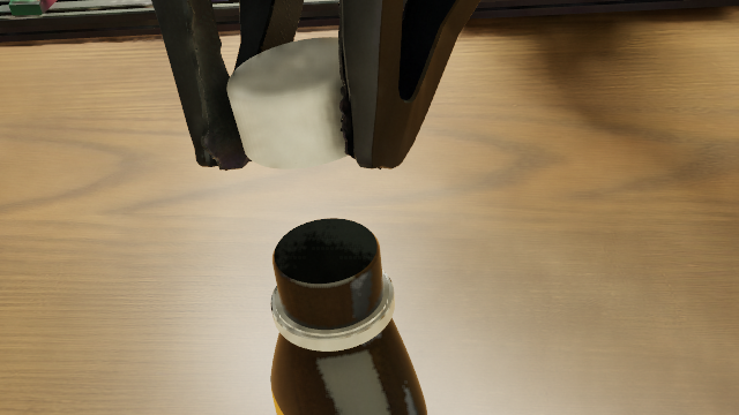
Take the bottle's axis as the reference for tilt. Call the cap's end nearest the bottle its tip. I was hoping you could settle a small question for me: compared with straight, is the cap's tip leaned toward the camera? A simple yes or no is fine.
Yes
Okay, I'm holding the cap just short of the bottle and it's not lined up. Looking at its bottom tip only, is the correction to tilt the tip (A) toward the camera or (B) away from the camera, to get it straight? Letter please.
B
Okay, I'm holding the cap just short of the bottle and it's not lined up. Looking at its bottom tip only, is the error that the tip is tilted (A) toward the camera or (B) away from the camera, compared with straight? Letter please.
A
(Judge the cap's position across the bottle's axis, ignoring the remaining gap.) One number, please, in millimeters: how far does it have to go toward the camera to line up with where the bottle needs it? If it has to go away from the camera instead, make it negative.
+2 mm
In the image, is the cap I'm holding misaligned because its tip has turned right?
Yes
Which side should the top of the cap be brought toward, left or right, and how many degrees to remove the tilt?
Right, 6°
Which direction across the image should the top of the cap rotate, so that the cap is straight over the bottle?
Right
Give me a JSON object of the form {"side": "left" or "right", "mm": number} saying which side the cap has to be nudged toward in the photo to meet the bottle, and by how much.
{"side": "left", "mm": 1}
